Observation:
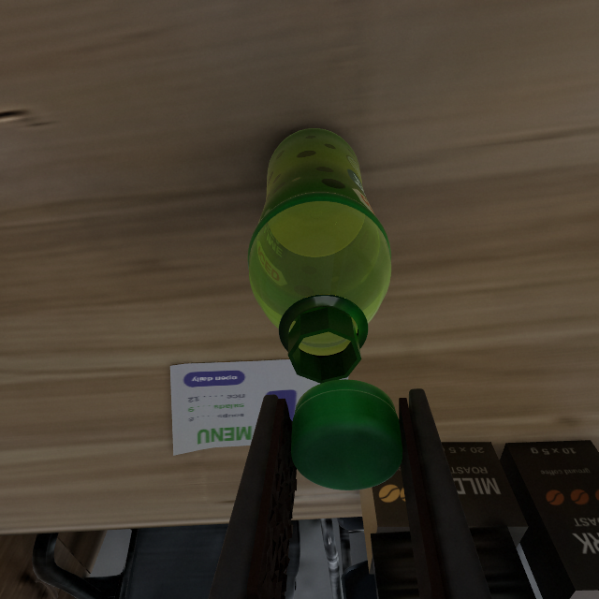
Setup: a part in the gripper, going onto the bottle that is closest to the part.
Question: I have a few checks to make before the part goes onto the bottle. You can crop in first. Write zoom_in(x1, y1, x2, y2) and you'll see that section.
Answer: zoom_in(200, 250, 430, 480)
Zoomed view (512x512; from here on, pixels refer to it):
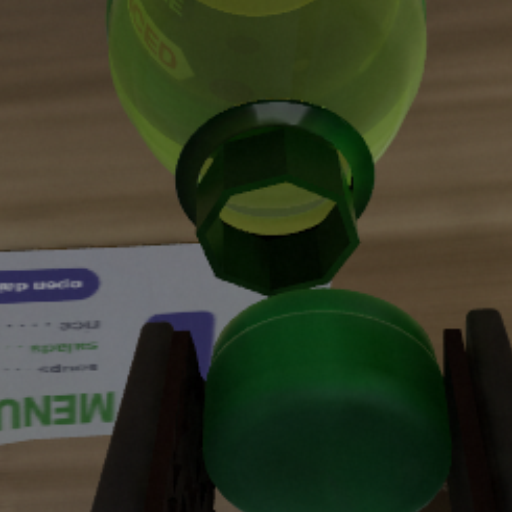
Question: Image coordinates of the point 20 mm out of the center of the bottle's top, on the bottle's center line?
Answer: [284, 341]
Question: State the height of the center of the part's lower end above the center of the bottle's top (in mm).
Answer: 23.1 mm
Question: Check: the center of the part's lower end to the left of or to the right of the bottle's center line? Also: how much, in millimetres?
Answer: right, 4.7 mm
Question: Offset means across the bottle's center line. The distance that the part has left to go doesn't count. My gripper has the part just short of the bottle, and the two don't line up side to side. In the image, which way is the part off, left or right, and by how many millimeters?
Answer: Right, 4.7 mm
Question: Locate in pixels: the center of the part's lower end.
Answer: [322, 367]
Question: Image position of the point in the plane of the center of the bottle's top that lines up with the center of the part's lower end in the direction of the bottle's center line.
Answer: [310, 246]
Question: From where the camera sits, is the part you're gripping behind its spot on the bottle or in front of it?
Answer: Behind
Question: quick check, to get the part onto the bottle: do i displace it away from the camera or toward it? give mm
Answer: toward the camera, 2.0 mm
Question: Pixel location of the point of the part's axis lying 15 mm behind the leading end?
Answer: [326, 468]
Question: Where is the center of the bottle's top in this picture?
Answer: [277, 238]
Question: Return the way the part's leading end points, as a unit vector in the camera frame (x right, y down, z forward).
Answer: [0.06, -0.56, 0.82]
